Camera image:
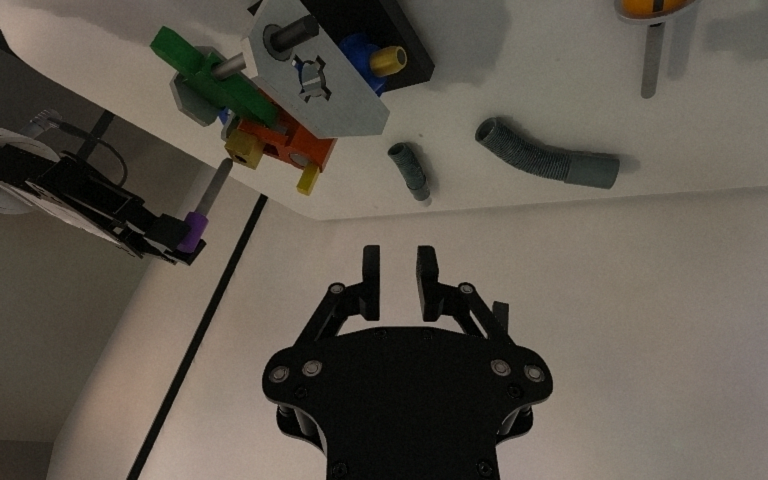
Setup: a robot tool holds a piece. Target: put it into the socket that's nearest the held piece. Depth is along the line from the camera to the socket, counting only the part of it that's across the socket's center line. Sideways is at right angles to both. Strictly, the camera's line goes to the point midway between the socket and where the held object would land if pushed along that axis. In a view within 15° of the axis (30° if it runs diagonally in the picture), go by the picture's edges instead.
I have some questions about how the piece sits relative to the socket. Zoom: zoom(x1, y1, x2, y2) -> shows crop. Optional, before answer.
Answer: zoom(170, 130, 270, 230)
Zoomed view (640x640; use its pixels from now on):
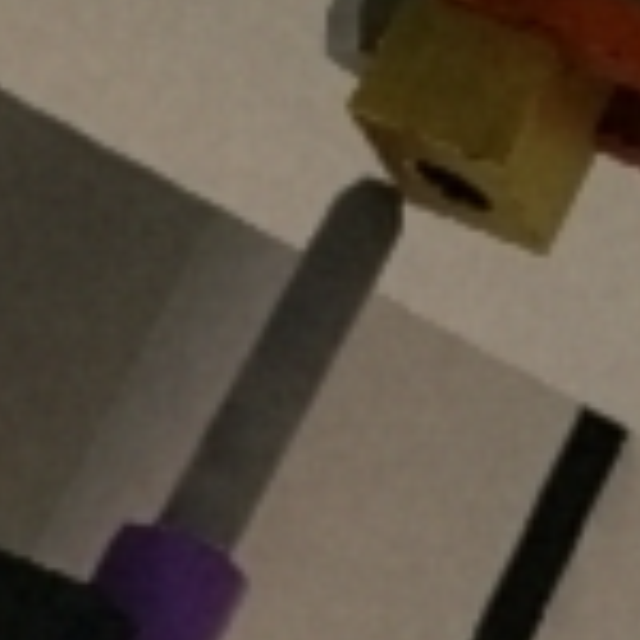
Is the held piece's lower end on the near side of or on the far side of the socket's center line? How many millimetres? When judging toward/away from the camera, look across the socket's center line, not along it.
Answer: Hard to tell from this view: somewhere between 5 mm to the far side and 15 mm to the far side. A closer look or another angle would help.
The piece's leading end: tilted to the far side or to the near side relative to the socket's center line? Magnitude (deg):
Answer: far side, 16°
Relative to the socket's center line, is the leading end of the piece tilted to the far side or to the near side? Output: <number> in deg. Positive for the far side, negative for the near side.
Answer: 16
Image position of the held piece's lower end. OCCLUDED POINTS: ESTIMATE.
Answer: (382, 189)
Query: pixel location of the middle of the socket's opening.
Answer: (449, 185)
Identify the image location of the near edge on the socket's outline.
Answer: (455, 174)
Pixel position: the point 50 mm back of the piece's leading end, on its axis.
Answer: (192, 540)
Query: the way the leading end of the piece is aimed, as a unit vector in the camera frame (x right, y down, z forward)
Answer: [0.18, -0.85, 0.49]
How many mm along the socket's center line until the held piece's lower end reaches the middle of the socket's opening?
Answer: 2 mm
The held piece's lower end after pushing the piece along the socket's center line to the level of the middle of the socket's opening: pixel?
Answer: (389, 174)
